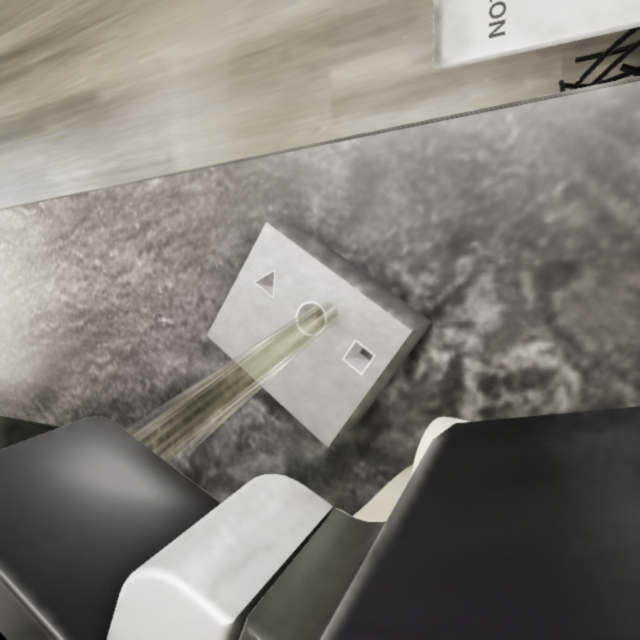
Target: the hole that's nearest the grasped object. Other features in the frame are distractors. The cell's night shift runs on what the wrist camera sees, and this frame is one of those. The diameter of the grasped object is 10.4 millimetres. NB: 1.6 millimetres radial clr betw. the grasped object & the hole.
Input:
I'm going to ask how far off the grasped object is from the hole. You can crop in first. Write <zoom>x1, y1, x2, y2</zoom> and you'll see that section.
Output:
<zoom>250, 250, 370, 370</zoom>
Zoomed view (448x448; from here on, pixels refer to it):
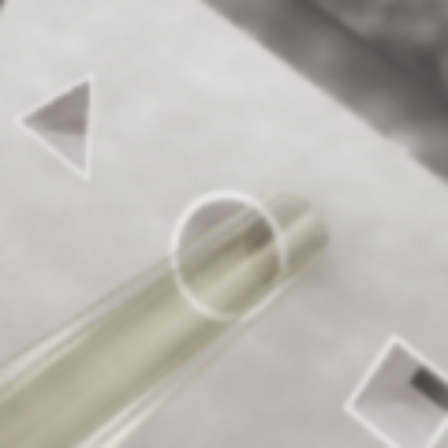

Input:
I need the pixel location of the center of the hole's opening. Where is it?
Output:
(227, 256)

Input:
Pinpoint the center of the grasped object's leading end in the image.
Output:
(284, 234)

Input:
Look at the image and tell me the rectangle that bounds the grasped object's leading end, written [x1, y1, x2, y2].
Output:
[240, 189, 328, 278]

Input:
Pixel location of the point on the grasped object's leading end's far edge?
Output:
(242, 243)

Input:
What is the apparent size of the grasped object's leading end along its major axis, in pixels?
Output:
91 px

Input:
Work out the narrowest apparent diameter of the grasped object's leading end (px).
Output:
85 px

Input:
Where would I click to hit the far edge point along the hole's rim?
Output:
(177, 265)

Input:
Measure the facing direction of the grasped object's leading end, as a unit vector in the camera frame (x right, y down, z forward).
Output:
[0.28, -0.22, 0.93]

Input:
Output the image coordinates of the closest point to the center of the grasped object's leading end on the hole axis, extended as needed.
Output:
(221, 257)

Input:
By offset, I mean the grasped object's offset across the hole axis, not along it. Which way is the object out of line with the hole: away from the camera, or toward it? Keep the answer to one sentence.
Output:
It is out of line toward the camera.

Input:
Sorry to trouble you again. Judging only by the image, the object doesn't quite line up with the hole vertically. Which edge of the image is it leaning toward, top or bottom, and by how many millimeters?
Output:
Top, 1.3 mm

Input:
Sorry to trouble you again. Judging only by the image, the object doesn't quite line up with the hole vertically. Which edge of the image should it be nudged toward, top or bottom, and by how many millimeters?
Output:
Bottom, 1.3 mm

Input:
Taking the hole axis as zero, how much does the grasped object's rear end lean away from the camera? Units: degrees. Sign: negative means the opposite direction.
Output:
-9

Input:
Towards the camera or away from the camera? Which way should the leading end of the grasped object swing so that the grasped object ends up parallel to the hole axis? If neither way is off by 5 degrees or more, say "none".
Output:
towards
